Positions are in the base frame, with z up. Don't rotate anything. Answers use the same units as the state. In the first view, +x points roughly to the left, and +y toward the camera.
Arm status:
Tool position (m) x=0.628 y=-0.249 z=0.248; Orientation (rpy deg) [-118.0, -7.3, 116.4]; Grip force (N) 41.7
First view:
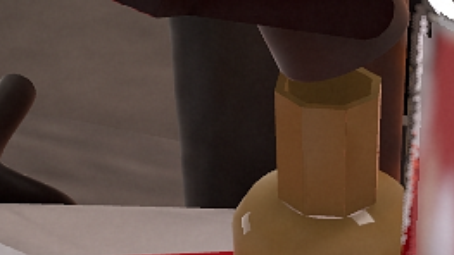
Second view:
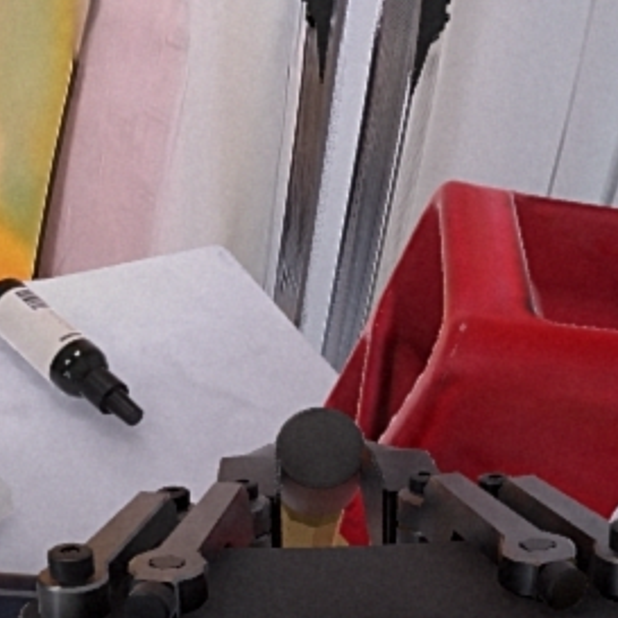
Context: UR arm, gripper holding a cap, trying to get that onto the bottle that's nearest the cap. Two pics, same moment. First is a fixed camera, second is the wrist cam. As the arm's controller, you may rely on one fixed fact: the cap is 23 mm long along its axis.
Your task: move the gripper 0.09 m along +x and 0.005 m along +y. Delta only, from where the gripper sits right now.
x=0.090 y=0.005 z=0.000

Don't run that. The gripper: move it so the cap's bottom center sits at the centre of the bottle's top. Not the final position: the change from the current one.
x=0.003 y=0.001 z=-0.007

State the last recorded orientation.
[-118.0, -7.3, 116.4]
